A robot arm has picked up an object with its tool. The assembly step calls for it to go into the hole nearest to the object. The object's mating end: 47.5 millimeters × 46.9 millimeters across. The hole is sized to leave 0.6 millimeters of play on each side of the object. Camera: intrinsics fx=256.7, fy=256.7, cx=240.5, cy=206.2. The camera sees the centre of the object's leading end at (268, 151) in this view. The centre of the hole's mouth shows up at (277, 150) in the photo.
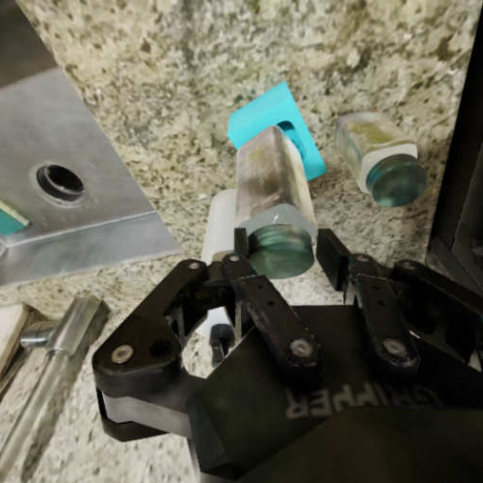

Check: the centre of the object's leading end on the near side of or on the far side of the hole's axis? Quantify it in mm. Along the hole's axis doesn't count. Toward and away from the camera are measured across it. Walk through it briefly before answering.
Leading end at (268, 151), hole at (277, 150)
Gap along the axis ≈ 16.6 mm
Pushed straight in, it lands at (267, 143)
Its miss has a component of 8.0 px to the near side
Scale that way ≈ 0.92 px/mm
Offset = 8.0 / 0.92 = 8.7 mm
=> 8.7 mm to the near side
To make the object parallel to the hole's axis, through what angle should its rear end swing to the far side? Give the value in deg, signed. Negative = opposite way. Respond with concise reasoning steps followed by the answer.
Leading end at (268, 151)
50 mm back along its center line: (273, 189)
If it were straight, that would be at (272, 182)
The difference has a component of 8.1 px to the far side
At about 1.04 px/mm, that's 8.1 / 1.04 = 7.8 mm
Its rear end leans asin(7.8 / 50) = 9° that way, so its leading end points to the near side
=> -9
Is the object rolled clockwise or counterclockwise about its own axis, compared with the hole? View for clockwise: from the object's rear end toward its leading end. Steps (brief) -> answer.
Across its leading end, its midline runs from (249, 164) to (289, 138)
Matched to the hole, that would run from (247, 162) to (291, 140)
So it's rolled about 7° counterclockwise
=> counterclockwise
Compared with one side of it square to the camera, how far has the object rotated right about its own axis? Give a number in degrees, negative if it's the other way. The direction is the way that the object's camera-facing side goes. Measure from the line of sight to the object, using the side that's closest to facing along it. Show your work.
Across its leading end, its midline runs from (249, 164) to (289, 138)
Square to the camera, that would run from (244, 156) to (293, 147)
So it's rolled about 28° left
=> -28
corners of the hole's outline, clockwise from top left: (243, 142), (289, 116), (309, 157), (267, 178)
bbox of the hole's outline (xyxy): [243, 116, 309, 178]
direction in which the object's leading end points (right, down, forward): [-0.01, -0.74, 0.67]
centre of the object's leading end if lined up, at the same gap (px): (278, 158)
